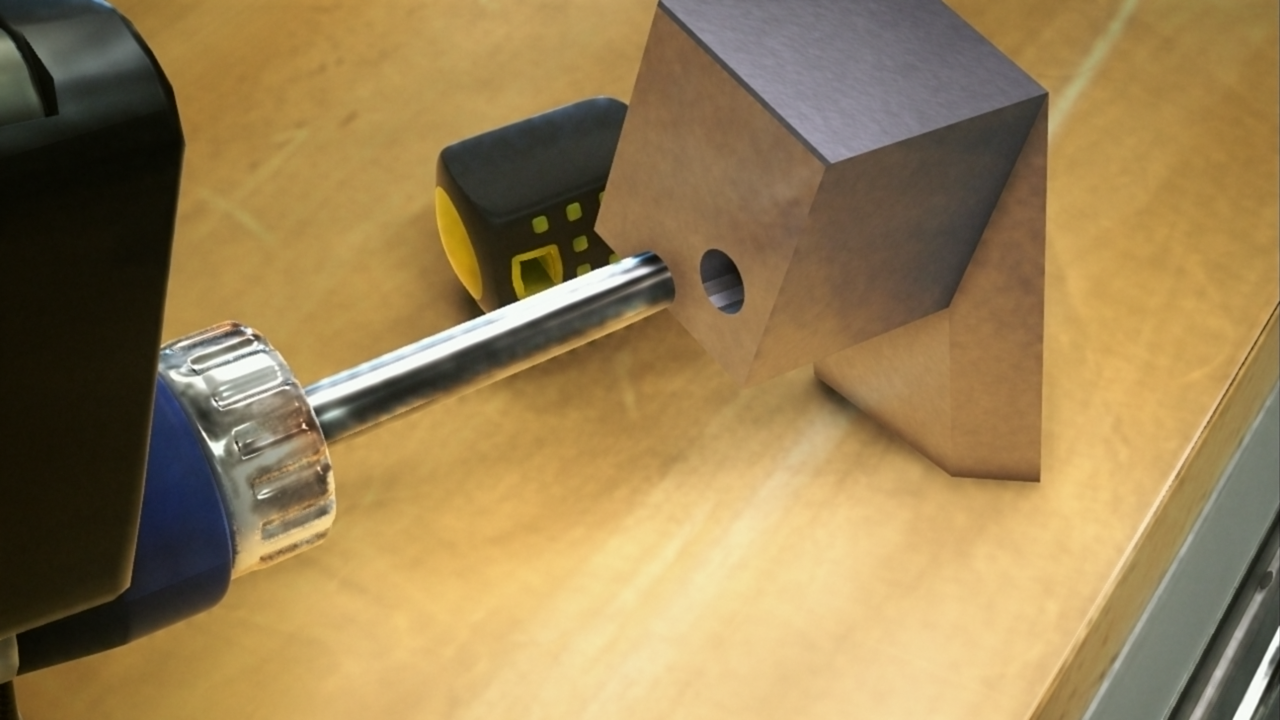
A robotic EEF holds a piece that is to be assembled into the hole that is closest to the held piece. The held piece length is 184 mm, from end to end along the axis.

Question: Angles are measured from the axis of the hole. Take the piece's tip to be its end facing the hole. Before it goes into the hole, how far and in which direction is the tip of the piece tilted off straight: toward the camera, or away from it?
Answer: 4° toward the camera
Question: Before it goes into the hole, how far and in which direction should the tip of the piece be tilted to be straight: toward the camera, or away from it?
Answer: 4° away from the camera
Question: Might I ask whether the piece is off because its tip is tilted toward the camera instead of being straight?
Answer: Yes
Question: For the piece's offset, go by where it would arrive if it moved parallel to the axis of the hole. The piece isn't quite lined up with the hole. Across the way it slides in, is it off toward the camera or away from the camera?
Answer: away
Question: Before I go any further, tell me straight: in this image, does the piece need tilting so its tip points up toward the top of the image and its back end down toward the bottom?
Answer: No
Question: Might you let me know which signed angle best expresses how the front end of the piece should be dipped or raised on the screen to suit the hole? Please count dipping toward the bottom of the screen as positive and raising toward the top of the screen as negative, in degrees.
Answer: +2°
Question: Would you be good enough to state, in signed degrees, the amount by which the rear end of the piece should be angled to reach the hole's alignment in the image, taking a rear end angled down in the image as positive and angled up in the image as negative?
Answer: -2°
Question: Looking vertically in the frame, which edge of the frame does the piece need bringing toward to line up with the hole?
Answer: The bottom edge
